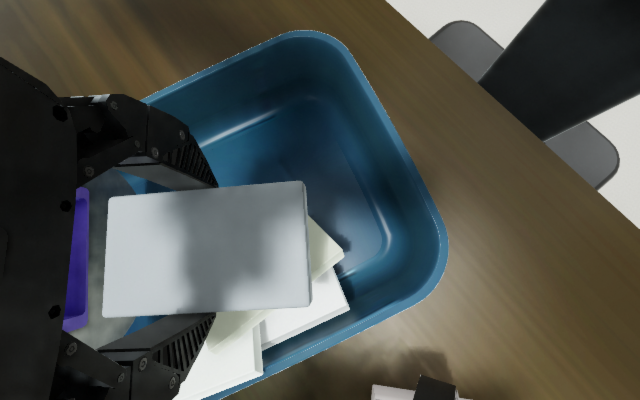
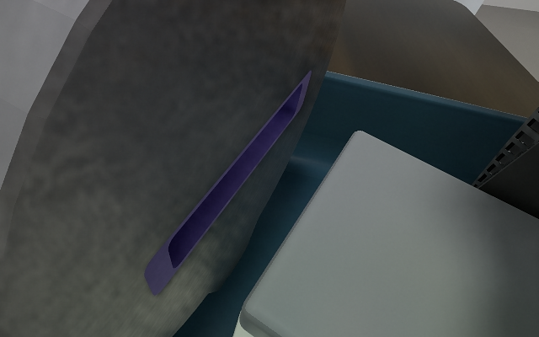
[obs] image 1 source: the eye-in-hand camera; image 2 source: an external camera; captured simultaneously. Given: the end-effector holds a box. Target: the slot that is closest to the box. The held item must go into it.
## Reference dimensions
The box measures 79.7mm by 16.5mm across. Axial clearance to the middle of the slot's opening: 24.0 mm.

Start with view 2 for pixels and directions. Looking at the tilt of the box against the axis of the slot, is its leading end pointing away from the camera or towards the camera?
away
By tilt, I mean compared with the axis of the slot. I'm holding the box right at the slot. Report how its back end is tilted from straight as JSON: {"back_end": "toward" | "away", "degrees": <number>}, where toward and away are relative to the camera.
{"back_end": "toward", "degrees": 2}
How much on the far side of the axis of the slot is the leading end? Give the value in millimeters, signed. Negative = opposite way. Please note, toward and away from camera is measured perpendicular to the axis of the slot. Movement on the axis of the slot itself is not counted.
2.5
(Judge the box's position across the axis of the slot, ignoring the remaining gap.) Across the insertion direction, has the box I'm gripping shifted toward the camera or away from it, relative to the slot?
It has shifted away from the camera.
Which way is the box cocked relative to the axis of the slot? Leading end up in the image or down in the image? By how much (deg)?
3 deg up
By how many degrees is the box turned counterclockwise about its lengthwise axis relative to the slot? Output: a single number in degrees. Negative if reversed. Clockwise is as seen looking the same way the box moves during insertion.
0
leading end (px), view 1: (113, 255)
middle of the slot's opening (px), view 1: (73, 255)
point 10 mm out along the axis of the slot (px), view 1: (87, 253)
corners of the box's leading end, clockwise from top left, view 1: (107, 197), (125, 200), (119, 312), (100, 318)
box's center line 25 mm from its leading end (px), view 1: (147, 252)
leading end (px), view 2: (305, 209)
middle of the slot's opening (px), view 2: (249, 160)
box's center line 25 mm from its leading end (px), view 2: (376, 250)
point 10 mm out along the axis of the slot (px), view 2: (275, 174)
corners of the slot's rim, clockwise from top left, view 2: (303, 80), (294, 114), (173, 271), (166, 244)
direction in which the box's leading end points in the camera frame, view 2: [-0.85, -0.48, 0.23]
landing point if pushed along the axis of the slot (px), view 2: (243, 176)
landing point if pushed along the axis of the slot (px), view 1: (81, 259)
